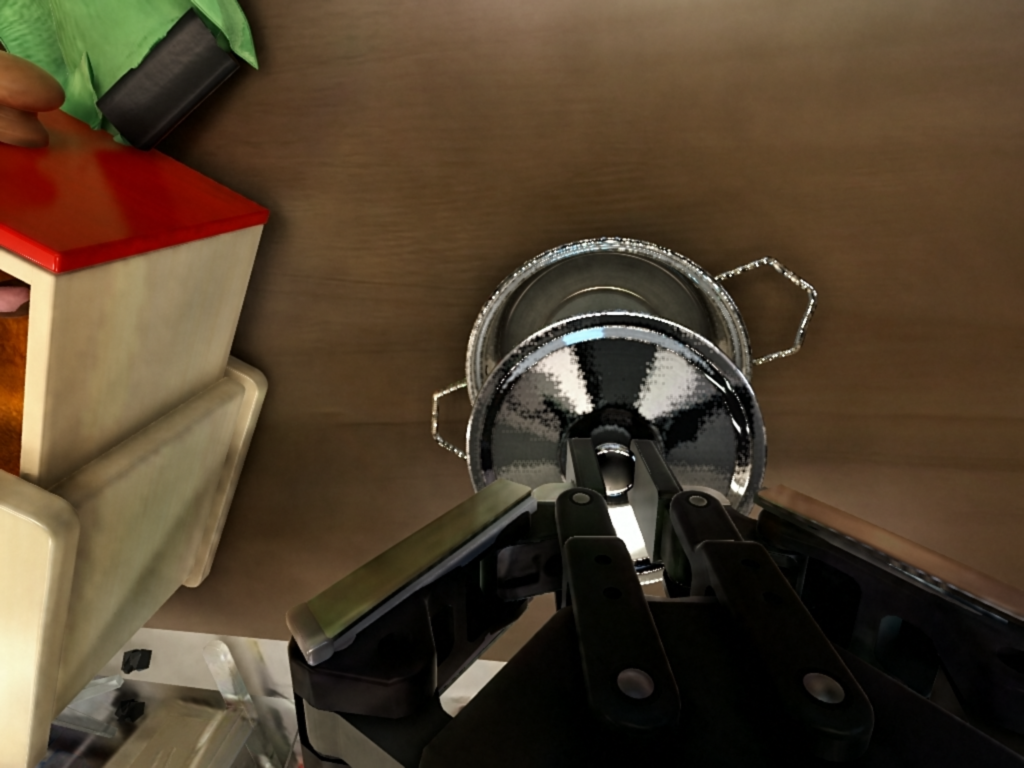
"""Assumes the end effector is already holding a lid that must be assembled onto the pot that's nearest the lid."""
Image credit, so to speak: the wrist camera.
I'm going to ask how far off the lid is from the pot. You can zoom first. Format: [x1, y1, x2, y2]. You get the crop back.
[320, 60, 880, 620]
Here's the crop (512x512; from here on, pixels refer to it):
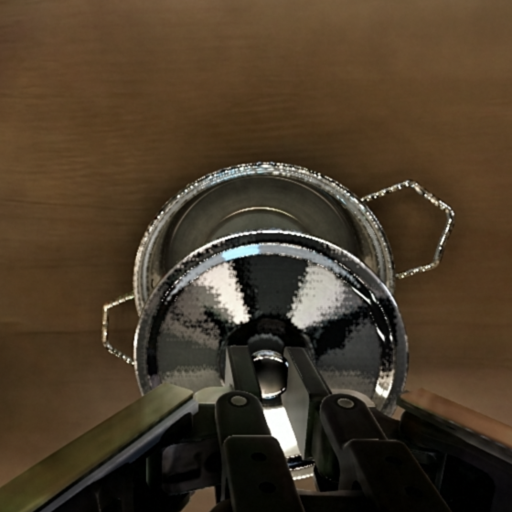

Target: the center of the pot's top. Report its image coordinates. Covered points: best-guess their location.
[258, 294]

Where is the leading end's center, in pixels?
[265, 361]

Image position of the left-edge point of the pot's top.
[133, 297]

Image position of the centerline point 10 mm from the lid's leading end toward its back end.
[266, 373]

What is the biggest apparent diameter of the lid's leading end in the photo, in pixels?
272

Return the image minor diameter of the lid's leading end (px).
249

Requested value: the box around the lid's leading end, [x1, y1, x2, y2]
[135, 228, 407, 477]

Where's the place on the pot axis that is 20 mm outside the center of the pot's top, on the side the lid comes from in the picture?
[259, 317]

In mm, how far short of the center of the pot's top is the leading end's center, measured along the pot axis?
19 mm

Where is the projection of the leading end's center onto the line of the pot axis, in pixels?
[258, 316]

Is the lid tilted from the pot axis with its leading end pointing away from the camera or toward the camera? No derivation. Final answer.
Away

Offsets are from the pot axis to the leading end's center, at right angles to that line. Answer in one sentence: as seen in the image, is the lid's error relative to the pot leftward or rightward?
Its error is rightward.

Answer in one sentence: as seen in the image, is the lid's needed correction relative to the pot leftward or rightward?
Its needed correction is leftward.

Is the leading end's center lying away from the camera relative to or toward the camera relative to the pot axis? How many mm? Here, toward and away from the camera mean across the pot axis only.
19 mm away

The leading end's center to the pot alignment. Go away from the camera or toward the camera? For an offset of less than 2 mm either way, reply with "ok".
Toward

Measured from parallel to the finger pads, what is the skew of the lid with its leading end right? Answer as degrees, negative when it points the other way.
7

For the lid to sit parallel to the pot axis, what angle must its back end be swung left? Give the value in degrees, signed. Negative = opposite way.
1
